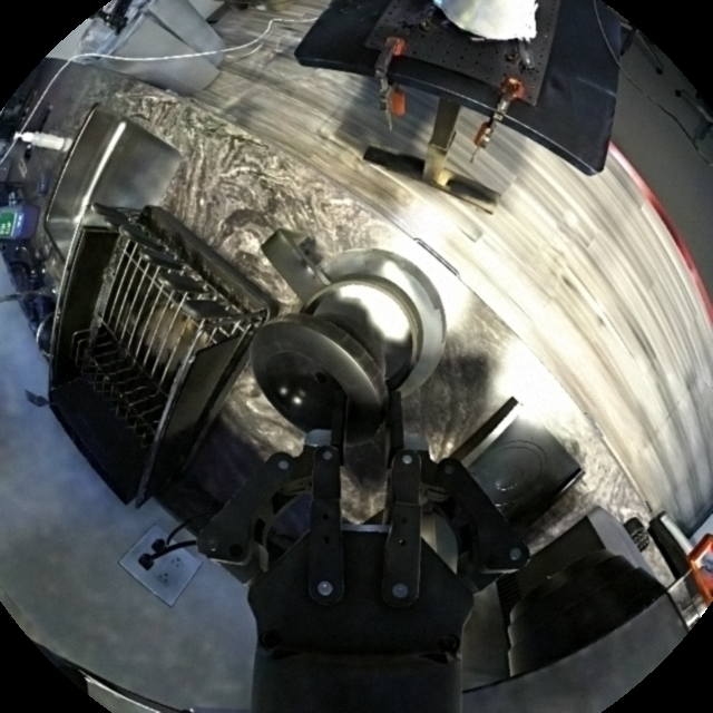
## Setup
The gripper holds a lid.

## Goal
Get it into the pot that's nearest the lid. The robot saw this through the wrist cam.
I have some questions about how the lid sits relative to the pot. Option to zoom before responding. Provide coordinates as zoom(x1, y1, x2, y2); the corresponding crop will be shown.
zoom(230, 230, 430, 430)
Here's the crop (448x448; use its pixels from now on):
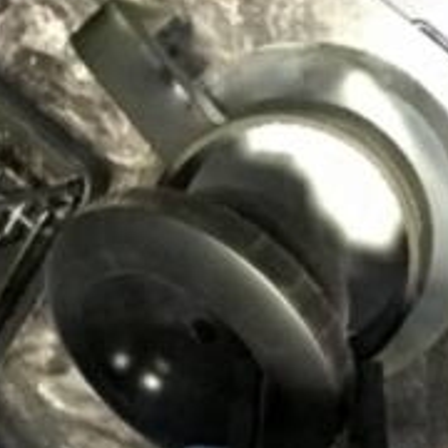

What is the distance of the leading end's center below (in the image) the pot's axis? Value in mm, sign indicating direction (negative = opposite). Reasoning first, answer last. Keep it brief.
Leading end at (250, 280), pot at (275, 258)
Gap along the axis ≈ 33.7 mm
Pushed straight in, it lands at (270, 256)
Its miss has a component of 1.1 px up in the image
Scale that way ≈ 2.82 px/mm
Offset = 1.1 / 2.82 = 0.4 mm
Answer: -0.4

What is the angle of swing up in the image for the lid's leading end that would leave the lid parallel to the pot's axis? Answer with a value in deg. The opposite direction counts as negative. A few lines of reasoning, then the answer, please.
Leading end at (250, 280)
30 mm back along its center line: (195, 341)
If it were straight, that would be at (226, 309)
The difference has a component of 38.3 px down in the image
At about 3.64 px/mm, that's 38.3 / 3.64 = 10.5 mm
Its tail end leans asin(10.5 / 30) = 20° that way, so its leading end points up in the image
Answer: -20

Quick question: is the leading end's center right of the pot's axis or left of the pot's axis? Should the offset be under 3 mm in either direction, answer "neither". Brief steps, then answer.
Leading end at (250, 280), pot at (275, 258)
Gap along the axis ≈ 33.7 mm
Pushed straight in, it lands at (270, 256)
Its miss has a component of 5.4 px left
Scale that way ≈ 2.85 px/mm
Offset = 5.4 / 2.85 = 1.9 mm
Answer: neither
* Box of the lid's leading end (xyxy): [161, 183, 350, 364]
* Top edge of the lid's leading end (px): (227, 182)
